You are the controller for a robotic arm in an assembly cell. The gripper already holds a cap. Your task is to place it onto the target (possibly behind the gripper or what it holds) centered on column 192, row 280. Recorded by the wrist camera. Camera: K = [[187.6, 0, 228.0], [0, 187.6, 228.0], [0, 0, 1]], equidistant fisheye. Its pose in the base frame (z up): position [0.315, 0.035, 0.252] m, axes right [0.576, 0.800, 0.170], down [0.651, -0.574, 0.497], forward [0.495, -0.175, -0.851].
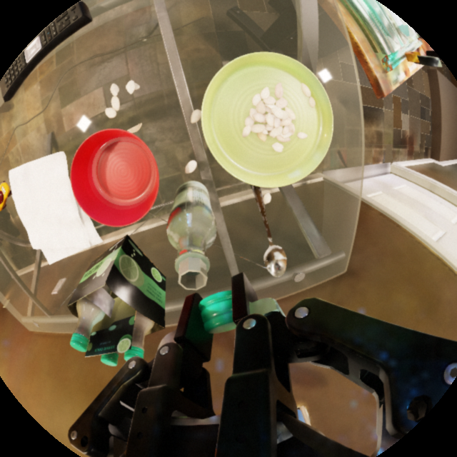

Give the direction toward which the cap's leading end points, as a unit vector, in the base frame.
[-0.32, 0.07, -0.94]
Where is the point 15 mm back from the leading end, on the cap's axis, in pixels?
[228, 324]
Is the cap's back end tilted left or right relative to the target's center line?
right
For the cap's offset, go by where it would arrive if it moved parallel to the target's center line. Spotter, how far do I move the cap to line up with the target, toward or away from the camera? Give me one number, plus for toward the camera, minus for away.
-5.6 mm
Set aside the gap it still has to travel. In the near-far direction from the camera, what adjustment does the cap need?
Move it farther from the camera.
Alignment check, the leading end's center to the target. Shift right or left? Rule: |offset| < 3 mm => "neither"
left
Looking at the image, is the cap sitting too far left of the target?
No
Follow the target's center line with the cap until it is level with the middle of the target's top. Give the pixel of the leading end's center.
[215, 272]
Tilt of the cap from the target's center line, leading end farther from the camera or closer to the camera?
closer
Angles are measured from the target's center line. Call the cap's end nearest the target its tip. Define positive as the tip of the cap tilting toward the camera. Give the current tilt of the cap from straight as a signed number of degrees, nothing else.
18
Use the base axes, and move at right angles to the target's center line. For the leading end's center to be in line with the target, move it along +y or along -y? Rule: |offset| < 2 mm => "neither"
-y
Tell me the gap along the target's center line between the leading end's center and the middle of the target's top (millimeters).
23.2 mm
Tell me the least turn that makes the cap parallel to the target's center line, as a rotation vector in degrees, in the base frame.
[-4, -19, 0]
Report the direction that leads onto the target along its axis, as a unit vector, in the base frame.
[0.00, 0.00, -1.00]
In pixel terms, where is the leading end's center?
[220, 300]
